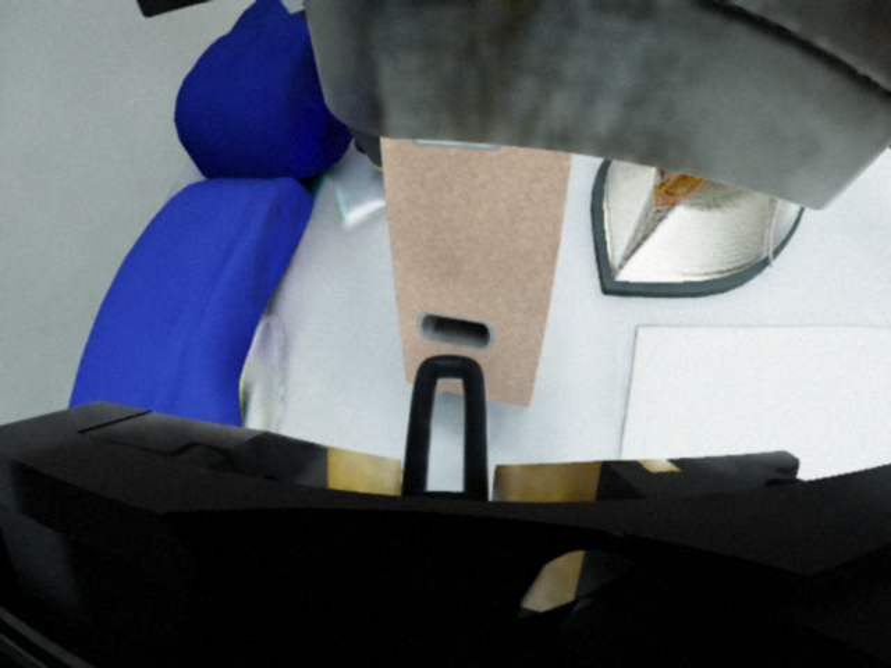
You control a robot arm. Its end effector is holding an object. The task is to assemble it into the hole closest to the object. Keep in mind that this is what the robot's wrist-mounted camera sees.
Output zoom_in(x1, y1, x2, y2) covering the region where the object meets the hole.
zoom_in(280, 260, 570, 550)
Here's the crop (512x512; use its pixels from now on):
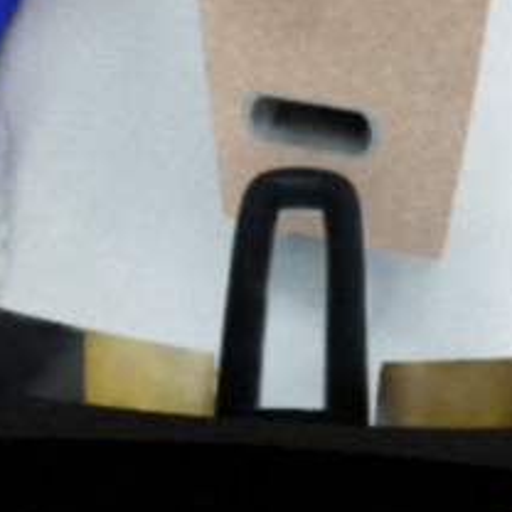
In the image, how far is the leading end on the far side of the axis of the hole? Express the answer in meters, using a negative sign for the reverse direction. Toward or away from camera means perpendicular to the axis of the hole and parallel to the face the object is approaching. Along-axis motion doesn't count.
-0.0068
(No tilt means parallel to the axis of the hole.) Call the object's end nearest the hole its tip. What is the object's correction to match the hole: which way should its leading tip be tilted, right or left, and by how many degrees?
Right, 15 degrees
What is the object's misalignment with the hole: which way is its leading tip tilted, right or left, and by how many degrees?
Left, 15 degrees
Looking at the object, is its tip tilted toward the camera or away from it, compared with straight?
toward
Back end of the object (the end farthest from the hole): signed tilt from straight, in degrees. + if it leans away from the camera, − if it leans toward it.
6°
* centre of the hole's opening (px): x=310, y=126
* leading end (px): x=302, y=172
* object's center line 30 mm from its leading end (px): x=293, y=350
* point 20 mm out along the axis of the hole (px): x=278, y=205
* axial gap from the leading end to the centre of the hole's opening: 0.0175 m
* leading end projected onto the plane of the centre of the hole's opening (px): x=328, y=103
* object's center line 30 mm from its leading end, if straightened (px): x=242, y=327
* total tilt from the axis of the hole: 16°
